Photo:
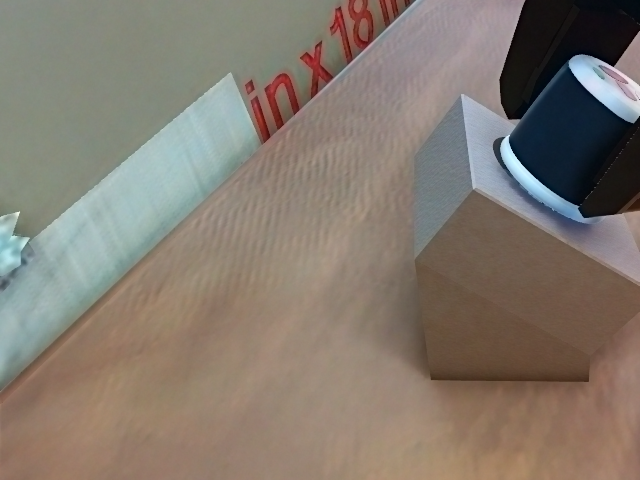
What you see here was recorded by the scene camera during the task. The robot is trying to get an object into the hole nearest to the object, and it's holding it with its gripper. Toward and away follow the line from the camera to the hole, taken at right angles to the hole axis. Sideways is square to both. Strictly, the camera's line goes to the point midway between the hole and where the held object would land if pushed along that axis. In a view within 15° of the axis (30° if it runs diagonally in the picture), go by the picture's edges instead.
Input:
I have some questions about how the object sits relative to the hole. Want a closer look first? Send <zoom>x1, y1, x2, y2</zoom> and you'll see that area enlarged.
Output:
<zoom>400, 20, 640, 260</zoom>
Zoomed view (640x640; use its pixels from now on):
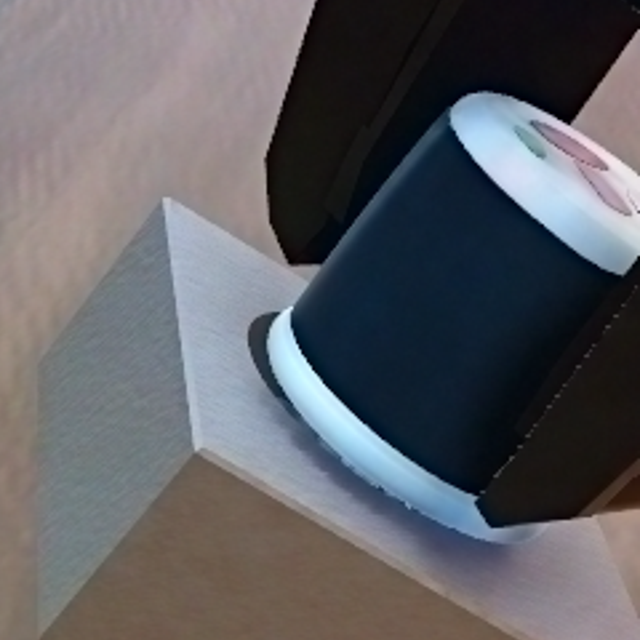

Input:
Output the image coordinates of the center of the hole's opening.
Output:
[386, 420]

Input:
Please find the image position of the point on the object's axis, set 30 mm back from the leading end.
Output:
[616, 190]

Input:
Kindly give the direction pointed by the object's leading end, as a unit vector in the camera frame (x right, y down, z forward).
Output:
[-0.50, 0.69, 0.52]

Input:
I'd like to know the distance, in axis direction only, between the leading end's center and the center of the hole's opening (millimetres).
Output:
2.6 mm

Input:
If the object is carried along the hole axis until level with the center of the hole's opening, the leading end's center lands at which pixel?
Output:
[379, 451]

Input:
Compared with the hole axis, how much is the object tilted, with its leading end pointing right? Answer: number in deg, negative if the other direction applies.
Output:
0

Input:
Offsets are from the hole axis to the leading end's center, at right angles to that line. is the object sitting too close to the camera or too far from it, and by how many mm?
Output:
too close to the camera, 8.5 mm
